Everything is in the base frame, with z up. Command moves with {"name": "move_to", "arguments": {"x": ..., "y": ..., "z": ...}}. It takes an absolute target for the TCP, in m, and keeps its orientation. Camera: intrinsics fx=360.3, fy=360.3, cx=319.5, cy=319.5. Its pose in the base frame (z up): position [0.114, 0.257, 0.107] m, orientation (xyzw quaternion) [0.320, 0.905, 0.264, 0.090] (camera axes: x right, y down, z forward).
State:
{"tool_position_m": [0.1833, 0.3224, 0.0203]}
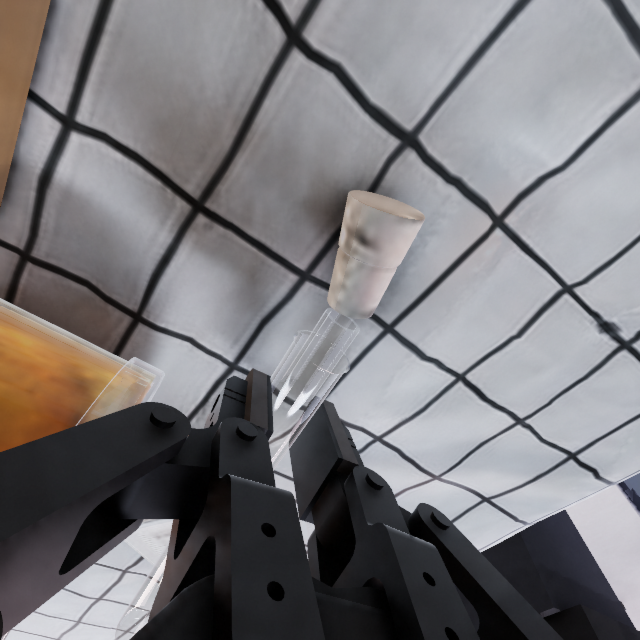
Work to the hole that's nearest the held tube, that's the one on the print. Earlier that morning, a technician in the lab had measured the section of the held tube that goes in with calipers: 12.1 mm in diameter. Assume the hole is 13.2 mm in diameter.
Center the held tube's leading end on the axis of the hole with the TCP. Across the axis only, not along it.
{"name": "move_to", "arguments": {"x": 0.1828, "y": 0.3232, "z": 0.0185}}
